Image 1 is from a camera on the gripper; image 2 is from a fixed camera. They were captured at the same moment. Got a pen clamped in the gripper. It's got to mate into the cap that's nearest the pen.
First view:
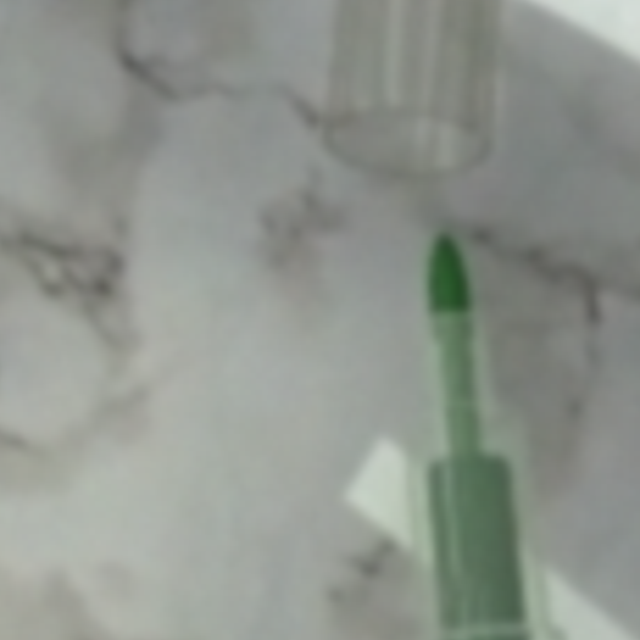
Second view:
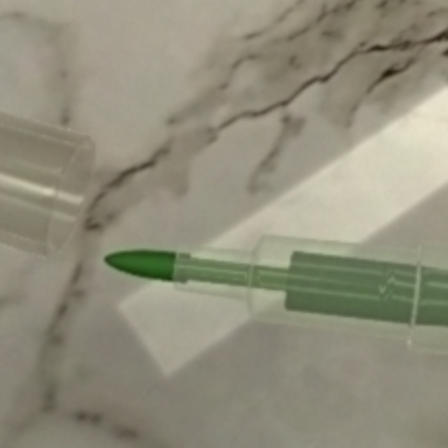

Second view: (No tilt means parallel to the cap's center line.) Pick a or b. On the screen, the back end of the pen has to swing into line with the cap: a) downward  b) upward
a
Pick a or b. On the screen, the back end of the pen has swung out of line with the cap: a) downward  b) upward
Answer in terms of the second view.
b
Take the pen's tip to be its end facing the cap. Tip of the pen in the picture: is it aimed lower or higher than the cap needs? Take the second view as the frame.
lower
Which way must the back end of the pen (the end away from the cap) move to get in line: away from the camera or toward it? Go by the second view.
Toward it
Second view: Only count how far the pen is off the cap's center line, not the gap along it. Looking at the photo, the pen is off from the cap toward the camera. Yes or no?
No
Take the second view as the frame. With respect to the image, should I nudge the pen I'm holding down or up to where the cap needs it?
up
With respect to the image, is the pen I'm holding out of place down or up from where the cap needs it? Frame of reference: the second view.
down
